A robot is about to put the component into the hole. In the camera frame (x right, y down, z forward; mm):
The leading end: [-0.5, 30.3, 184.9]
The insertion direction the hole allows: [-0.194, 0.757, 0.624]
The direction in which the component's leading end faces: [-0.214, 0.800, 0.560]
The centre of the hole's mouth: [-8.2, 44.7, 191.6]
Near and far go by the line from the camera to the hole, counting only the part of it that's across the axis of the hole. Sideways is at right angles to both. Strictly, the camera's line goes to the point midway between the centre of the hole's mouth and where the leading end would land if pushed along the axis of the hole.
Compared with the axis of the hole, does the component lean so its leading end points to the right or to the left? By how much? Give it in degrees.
0°
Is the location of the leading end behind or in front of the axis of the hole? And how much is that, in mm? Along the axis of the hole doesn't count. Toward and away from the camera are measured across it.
5 mm behind
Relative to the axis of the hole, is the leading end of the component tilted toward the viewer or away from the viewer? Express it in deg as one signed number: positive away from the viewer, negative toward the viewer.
-5
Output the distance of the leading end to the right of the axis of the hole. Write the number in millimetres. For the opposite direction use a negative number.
4
